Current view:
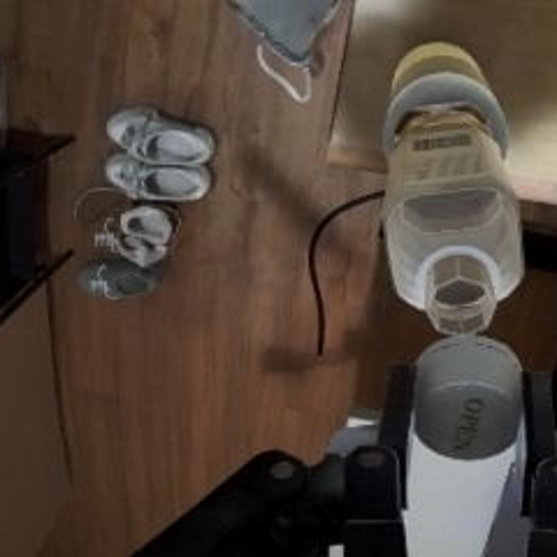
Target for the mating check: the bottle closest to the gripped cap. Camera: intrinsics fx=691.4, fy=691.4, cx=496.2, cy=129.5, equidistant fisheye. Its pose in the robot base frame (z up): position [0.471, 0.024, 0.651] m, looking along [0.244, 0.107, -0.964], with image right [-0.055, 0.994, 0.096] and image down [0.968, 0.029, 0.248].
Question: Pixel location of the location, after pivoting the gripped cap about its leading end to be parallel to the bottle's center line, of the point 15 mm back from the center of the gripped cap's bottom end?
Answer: (471, 408)
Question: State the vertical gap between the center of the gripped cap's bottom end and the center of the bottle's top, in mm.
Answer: 53
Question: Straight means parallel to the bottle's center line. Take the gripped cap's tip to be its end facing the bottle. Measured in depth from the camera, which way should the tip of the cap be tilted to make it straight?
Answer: Away from the camera
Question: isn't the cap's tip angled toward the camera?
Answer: yes
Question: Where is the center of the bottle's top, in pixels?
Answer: (460, 307)
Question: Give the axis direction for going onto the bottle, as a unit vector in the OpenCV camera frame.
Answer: [-0.10, -0.25, 0.96]
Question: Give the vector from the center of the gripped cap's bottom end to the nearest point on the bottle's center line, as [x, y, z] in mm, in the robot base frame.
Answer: [6.6, 0.7, 0.0]
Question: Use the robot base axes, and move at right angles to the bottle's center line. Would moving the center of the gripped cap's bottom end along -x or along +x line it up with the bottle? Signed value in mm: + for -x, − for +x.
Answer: -7
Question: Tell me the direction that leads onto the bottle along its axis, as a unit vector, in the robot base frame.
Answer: [0.00, 0.00, -1.00]
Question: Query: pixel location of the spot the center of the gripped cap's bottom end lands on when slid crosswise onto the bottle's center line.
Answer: (469, 395)
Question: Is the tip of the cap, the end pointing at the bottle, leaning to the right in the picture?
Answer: Yes
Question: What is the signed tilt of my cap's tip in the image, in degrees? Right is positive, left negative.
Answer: 5°
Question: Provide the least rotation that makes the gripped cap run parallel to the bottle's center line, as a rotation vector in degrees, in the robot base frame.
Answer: [-4, -5, 0]
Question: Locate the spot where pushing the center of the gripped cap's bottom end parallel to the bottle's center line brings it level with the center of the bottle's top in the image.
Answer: (459, 291)
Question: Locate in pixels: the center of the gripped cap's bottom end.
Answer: (468, 376)
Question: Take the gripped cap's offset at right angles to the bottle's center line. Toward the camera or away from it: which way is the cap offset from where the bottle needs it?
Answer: Toward
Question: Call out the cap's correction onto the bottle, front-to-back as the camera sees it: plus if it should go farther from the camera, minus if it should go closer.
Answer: +7 mm
